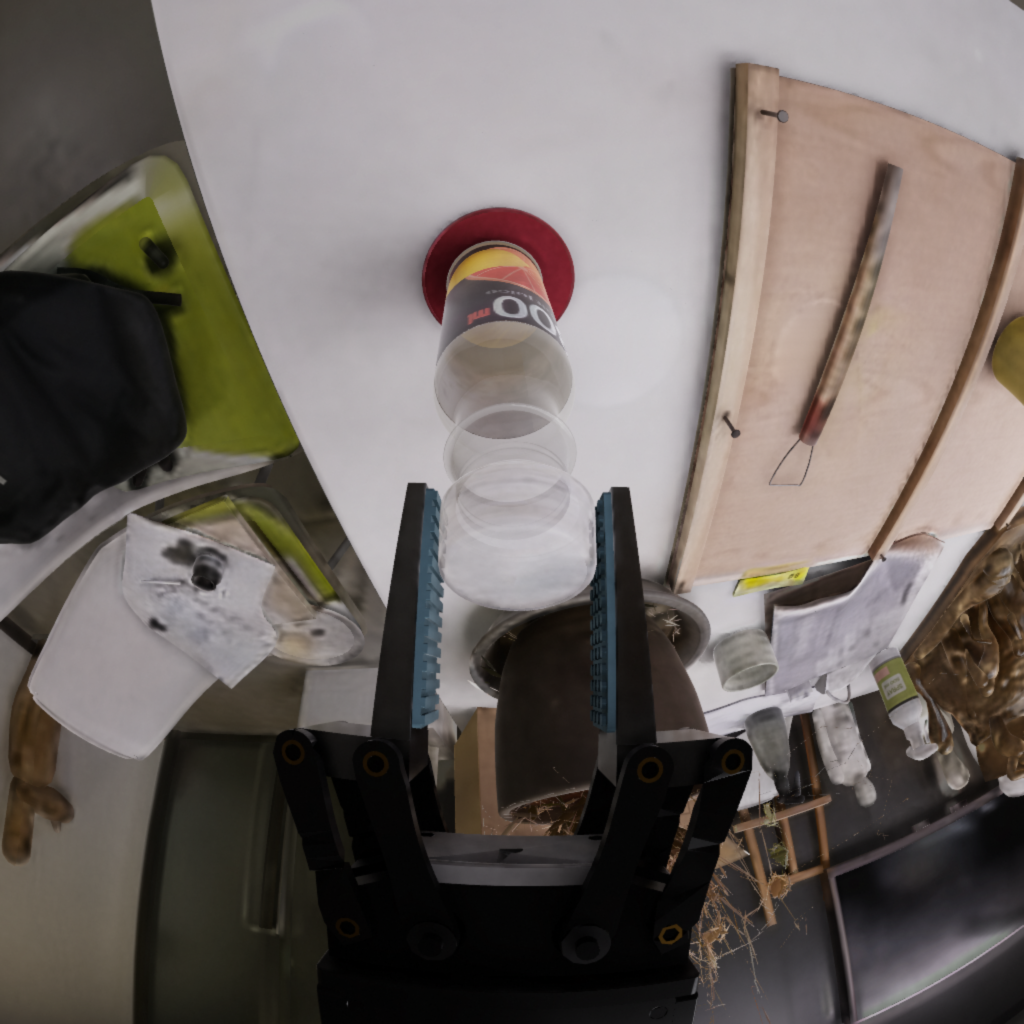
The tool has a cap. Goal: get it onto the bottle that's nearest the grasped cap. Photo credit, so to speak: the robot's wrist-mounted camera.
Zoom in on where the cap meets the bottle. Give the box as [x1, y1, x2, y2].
[410, 380, 630, 600]
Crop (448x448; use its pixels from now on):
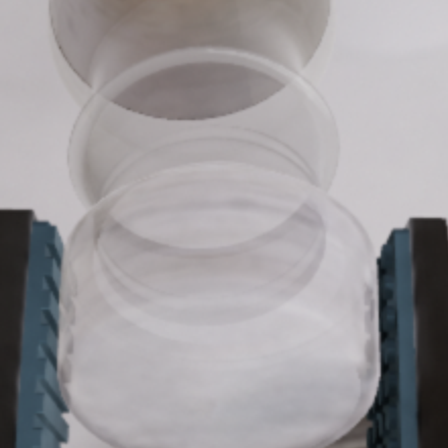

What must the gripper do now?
Swing the cap's tail end 4 degrees right and 4 degrees closer to the camera, pivoting on its leading end. Move the cap 0.7 mm left and 1.6 mm farther from the camera. Then slide it straight on.

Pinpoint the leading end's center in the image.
(218, 271)

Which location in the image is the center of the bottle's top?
(210, 234)

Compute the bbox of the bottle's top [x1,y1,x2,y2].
[95, 143, 327, 312]

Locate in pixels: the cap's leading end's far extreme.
(227, 361)

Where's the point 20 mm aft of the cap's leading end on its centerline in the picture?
(218, 396)

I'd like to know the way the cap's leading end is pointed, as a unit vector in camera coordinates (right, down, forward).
[0.01, -0.76, 0.64]

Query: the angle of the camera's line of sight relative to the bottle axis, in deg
44 degrees

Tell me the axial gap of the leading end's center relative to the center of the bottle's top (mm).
8.8 mm

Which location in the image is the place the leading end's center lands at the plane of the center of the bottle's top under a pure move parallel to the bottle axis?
(214, 226)

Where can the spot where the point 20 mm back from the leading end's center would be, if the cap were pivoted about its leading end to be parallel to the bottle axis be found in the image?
(229, 388)

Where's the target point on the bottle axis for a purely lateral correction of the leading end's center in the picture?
(214, 279)
